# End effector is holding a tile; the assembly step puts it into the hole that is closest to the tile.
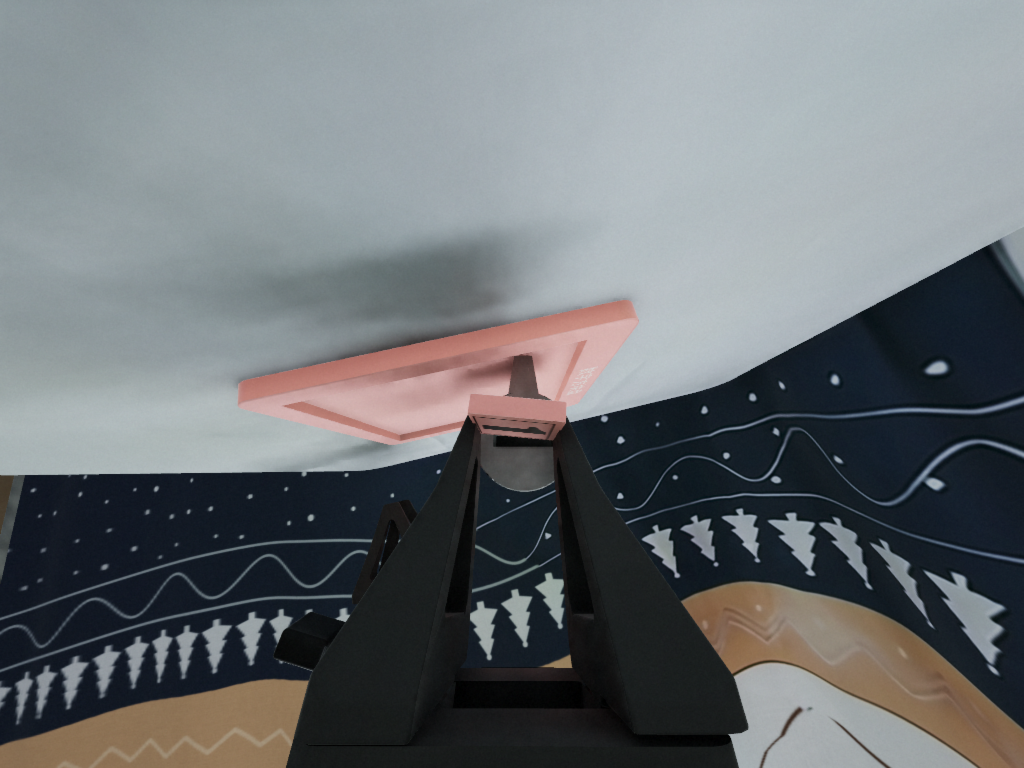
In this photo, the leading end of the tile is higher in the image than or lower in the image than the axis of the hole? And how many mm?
lower, 0.3 mm

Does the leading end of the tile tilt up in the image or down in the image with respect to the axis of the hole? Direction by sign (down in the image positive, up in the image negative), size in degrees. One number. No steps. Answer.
4

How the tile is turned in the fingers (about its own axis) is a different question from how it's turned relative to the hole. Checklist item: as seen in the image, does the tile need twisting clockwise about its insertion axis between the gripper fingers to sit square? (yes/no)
No

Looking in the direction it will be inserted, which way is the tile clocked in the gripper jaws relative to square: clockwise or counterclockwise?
Clockwise

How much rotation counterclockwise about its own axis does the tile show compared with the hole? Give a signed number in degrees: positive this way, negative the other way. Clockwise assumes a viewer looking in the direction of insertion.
-5

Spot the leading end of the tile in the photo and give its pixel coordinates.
(516, 428)

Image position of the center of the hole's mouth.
(523, 439)

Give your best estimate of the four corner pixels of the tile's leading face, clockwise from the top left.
(480, 417), (555, 423), (554, 440), (478, 433)

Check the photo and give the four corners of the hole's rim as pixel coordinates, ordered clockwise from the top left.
(493, 431), (554, 431), (554, 446), (493, 446)

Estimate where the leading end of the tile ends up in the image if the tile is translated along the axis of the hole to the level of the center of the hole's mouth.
(517, 439)

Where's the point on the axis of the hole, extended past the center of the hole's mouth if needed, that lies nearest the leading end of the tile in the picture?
(524, 427)

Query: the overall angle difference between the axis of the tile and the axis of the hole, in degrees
4 degrees
